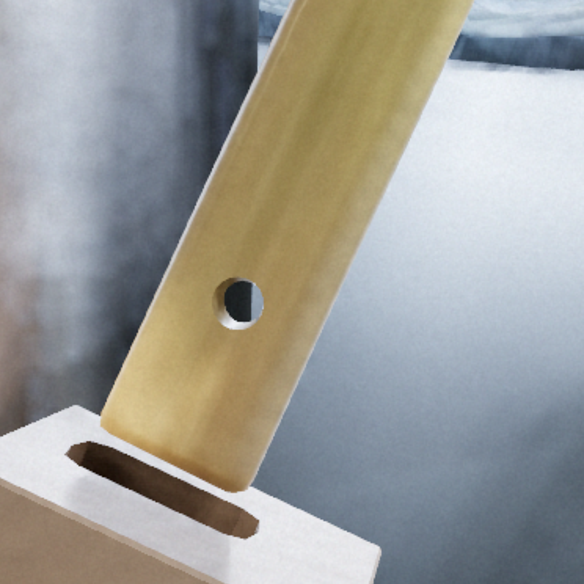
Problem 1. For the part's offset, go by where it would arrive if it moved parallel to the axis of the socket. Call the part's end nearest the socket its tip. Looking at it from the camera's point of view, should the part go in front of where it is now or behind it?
behind

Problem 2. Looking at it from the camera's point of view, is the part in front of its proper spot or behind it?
front

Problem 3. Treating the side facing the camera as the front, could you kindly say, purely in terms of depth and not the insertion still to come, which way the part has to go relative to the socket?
Toward the back

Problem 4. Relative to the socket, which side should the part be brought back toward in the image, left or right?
Right
